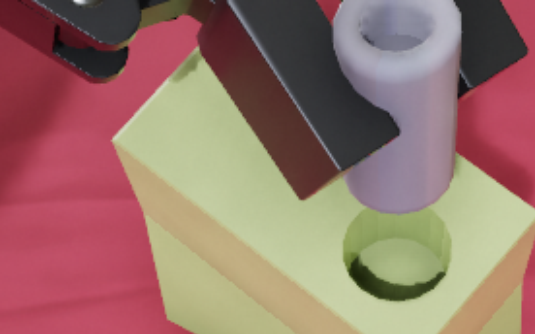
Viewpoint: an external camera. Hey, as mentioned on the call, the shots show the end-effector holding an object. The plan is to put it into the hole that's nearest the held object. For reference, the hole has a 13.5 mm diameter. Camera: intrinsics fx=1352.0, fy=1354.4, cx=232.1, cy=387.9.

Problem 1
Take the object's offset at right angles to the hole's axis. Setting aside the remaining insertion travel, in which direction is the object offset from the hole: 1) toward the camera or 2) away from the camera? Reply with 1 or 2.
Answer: 2
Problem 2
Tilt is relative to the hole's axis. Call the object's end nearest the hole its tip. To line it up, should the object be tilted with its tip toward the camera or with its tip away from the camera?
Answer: Tilt it 11° with its tip away from the camera.
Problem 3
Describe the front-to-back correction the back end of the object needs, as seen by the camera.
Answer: Leaning toward the camera
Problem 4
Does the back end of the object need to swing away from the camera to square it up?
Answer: No
